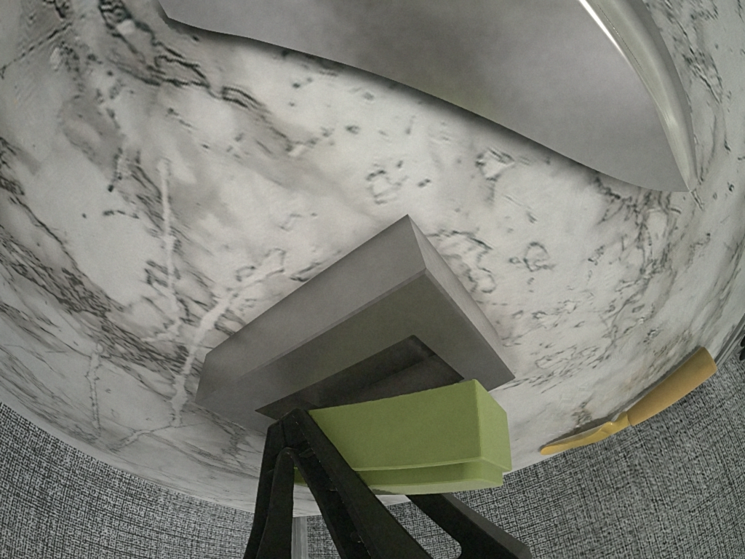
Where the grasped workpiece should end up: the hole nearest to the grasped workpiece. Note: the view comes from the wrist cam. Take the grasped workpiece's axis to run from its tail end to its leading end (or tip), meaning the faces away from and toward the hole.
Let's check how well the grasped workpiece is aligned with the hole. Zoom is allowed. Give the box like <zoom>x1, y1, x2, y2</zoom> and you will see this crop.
<zoom>180, 139, 600, 559</zoom>
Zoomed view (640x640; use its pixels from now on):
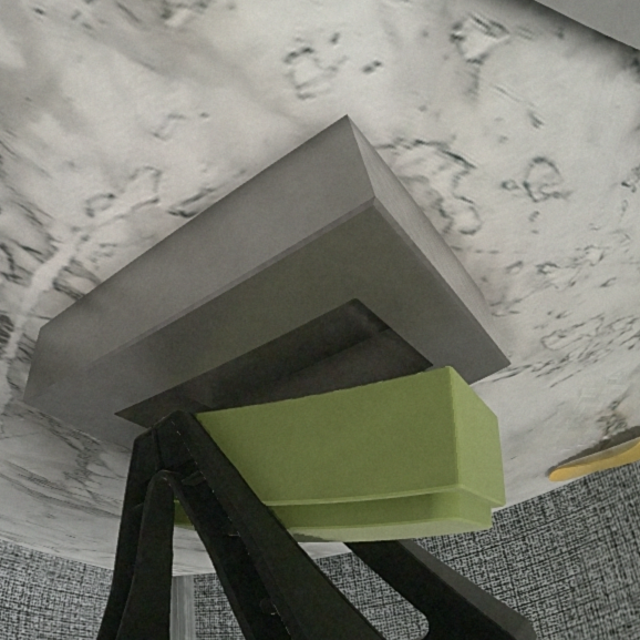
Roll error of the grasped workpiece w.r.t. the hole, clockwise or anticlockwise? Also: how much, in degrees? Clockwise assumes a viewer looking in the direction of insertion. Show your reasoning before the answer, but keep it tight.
Across its leading end, its midline runs from x=210, y=438 to x=478, y=394
Matched to the hole, that would run from x=214, y=439 to x=475, y=391
So it's rolled about 3° clockwise
Answer: clockwise, 3°
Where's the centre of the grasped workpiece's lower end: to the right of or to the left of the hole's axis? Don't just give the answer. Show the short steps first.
Leading end at x=325, y=424, hole at x=266, y=396
Gap along the axis ≈ 8.1 mm
Pushed straight in, it lands at x=320, y=390
Its miss has a component of 54.6 px to the right
Scale that way ≈ 4.75 px/mm
Offset = 54.6 / 4.75 = 11.5 mm
Answer: right
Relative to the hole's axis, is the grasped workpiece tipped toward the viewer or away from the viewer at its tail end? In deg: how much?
away, 6°
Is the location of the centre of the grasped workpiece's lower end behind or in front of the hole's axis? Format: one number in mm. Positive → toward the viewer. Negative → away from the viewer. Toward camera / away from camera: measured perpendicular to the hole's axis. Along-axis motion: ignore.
+0.5
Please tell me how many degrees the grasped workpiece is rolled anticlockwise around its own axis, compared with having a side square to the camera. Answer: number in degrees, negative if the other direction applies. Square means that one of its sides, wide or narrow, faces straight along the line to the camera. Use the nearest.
+31
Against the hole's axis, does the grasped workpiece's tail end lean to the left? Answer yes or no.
yes
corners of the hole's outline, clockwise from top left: x=112, y=413, x=356, y=297, x=434, y=365, x=212, y=453
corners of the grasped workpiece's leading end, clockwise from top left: x=161, y=416, x=450, y=364, x=497, y=416, x=251, y=454
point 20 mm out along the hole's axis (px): x=273, y=485
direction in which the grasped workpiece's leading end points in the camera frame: [0.06, -0.75, 0.66]
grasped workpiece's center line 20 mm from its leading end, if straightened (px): x=339, y=517
